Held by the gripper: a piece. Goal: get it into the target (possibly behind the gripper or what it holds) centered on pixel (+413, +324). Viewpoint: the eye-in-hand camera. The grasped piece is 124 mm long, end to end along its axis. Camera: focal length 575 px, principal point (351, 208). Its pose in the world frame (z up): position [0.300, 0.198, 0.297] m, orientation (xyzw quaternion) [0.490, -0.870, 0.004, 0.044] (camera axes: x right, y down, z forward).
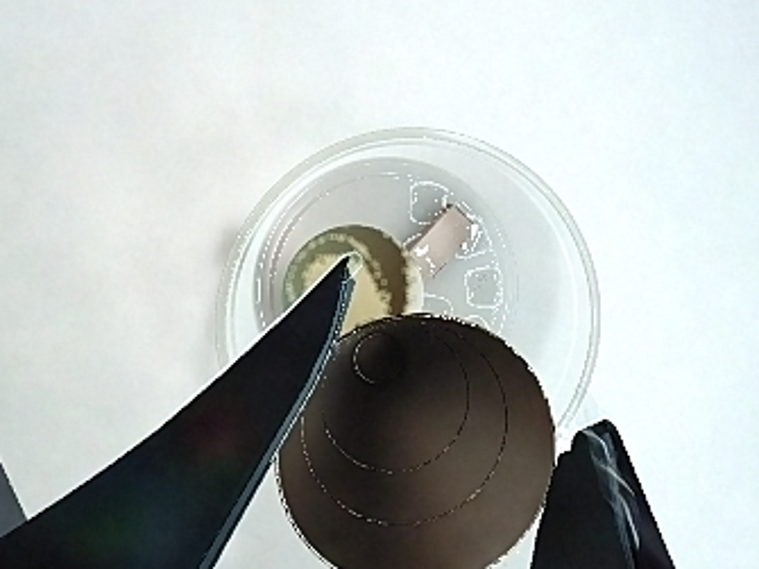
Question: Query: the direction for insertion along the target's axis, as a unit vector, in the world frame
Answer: [0.00, 0.00, -1.00]

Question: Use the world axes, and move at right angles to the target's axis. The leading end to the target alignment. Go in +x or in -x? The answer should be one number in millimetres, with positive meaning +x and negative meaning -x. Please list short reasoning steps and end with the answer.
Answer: Move right ≈ 24.5 mm, along [-0.52, -0.86, 0.00]
Move down in the image ≈ 13.3 mm, along [-0.86, 0.52, 0.00]
x: 24.5 × -0.52 + 13.3 × -0.86 = -24.2 mm
So: -24.2

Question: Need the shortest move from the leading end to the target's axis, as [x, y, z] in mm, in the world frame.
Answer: [-24.0, -14.1, 0.0]

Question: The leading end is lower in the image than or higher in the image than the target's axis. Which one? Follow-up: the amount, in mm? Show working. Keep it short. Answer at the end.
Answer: Leading end at (353, 295), target at (413, 324)
Gap along the axis ≈ 9.2 mm
Pushed straight in, it lands at (351, 291)
Its miss has a component of 34.1 px up in the image
Scale that way ≈ 2.56 px/mm
Offset = 34.1 / 2.56 = 13.3 mm
So: higher, 13.3 mm

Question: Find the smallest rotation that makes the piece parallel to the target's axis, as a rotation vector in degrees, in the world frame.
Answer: [0, 0, 0]

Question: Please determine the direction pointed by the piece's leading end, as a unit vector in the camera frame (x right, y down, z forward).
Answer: [-0.08, -0.05, 1.00]

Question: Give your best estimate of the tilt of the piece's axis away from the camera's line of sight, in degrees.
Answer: 12°

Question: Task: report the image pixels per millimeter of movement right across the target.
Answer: 2.5
